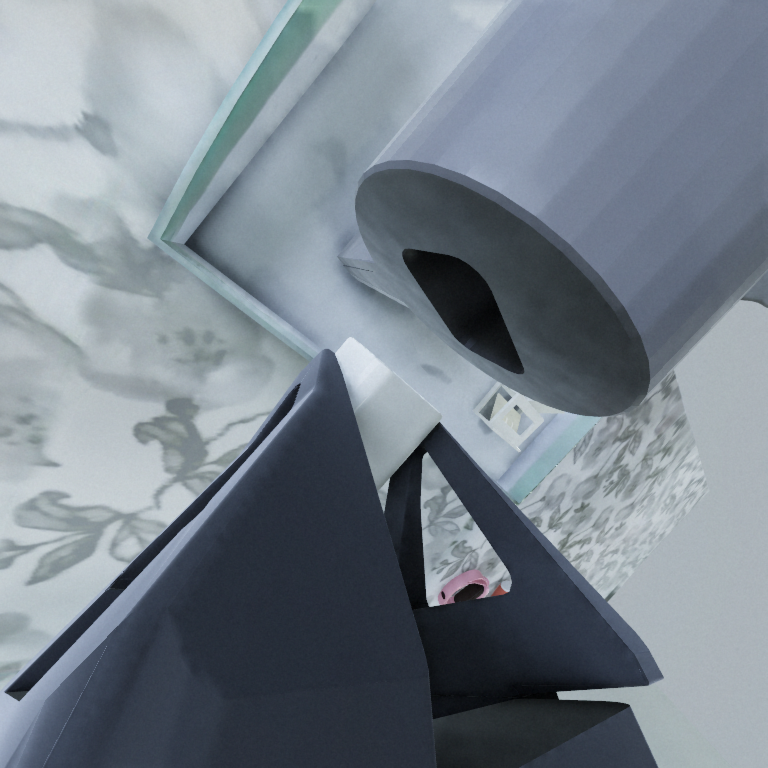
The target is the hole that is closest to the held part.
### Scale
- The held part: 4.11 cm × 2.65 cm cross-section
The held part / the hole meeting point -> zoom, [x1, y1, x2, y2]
[330, 190, 600, 460]
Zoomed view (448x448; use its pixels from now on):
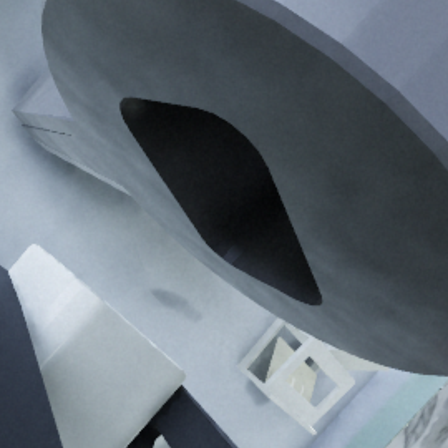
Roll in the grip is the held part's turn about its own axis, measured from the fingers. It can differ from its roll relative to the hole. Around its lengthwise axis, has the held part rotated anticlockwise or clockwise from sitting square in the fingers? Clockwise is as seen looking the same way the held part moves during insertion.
Clockwise
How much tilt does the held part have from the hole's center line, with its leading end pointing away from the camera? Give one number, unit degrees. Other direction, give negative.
0
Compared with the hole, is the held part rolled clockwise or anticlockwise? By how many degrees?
Anticlockwise, 3°
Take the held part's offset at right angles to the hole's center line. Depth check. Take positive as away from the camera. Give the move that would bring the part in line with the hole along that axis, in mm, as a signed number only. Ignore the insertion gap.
-22.5
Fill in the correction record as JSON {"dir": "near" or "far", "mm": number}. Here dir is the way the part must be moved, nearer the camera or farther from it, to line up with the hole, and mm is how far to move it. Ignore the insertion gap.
{"dir": "near", "mm": 22.5}
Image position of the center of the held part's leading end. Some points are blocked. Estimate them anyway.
(114, 310)
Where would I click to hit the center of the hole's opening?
(224, 212)
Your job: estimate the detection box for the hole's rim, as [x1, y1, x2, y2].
[120, 97, 321, 305]
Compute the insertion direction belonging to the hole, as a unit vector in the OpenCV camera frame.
[0.66, -0.75, -0.05]
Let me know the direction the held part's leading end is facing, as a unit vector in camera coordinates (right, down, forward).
[0.65, -0.76, -0.04]
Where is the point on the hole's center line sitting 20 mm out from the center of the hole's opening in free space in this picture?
(138, 308)
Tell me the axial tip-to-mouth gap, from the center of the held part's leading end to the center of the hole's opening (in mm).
22.6 mm
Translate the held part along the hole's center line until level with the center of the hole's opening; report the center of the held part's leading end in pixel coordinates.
(186, 229)
